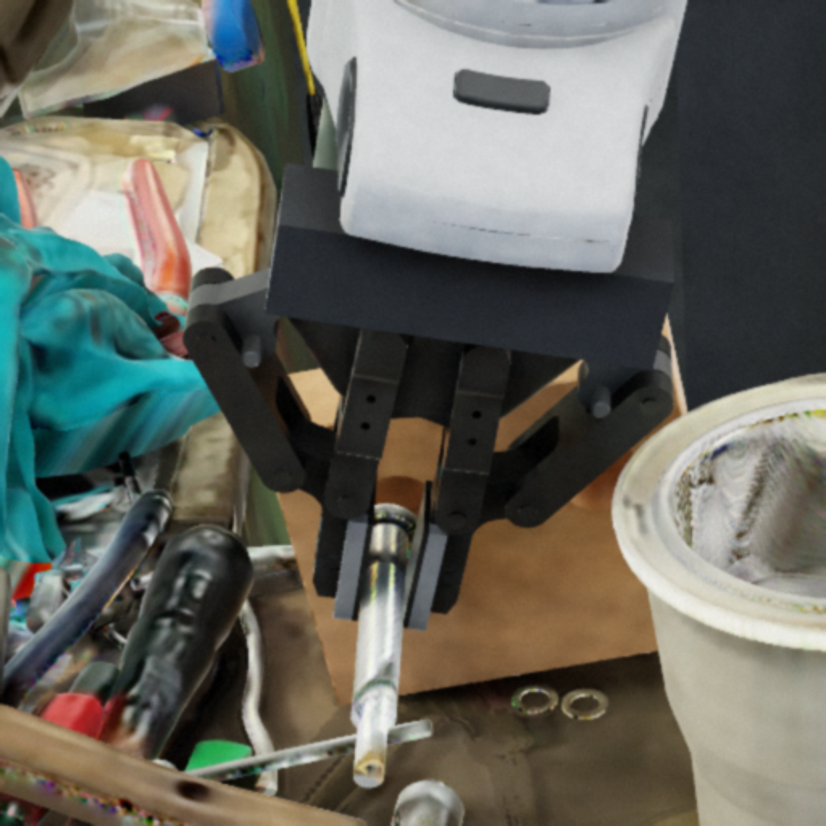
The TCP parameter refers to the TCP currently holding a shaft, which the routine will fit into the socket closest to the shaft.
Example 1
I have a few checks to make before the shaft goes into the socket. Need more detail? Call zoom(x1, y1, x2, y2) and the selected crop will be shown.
zoom(230, 420, 520, 710)
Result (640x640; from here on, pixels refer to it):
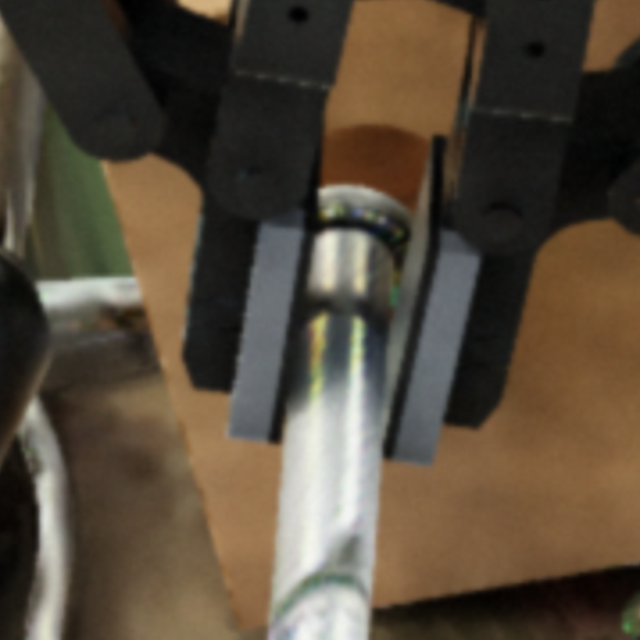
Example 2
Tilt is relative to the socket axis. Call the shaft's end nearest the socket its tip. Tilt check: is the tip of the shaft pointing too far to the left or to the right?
right
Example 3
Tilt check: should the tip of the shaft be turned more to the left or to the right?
left
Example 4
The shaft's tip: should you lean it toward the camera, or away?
away
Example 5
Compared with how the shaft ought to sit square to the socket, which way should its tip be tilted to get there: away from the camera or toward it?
Away from the camera
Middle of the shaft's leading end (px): [347, 238]
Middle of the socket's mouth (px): [372, 202]
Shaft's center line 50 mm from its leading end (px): [327, 511]
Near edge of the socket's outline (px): [375, 123]
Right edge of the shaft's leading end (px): [425, 242]
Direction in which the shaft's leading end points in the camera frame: [0.04, -0.64, 0.77]
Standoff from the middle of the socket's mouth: 1.00 cm
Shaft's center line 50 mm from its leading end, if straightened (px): [339, 466]
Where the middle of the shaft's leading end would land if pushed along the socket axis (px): [349, 195]
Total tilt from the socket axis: 8°
